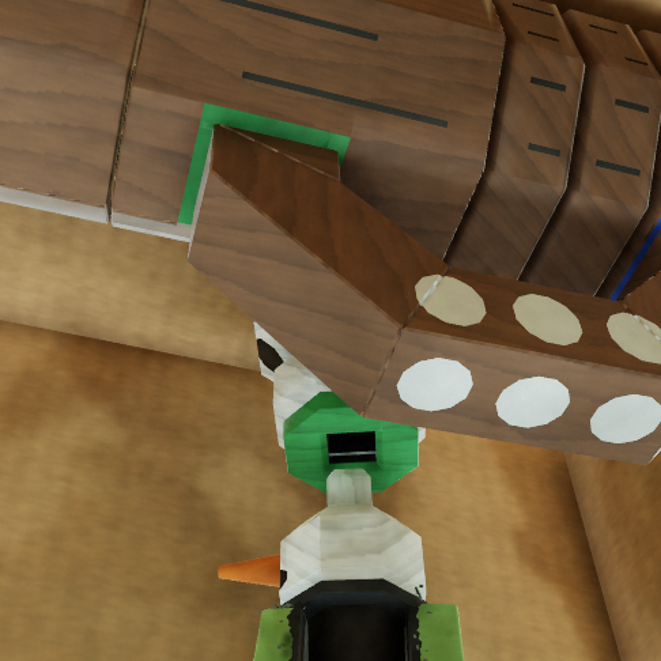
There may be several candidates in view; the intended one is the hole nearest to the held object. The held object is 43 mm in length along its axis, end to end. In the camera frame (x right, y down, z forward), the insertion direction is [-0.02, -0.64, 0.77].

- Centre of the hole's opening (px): (351, 452)
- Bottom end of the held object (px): (348, 477)
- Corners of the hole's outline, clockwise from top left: (322, 435), (378, 432), (380, 469), (326, 471)
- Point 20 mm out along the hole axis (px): (356, 542)
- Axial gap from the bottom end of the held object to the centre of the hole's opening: 0.27 cm
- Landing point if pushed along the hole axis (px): (348, 466)
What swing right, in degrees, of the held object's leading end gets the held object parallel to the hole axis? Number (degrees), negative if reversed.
0
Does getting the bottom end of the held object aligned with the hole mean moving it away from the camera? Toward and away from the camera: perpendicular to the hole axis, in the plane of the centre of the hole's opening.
No
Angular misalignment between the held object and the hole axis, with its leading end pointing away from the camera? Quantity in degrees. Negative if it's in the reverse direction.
-1
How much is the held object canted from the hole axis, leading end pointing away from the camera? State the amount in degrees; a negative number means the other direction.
-1
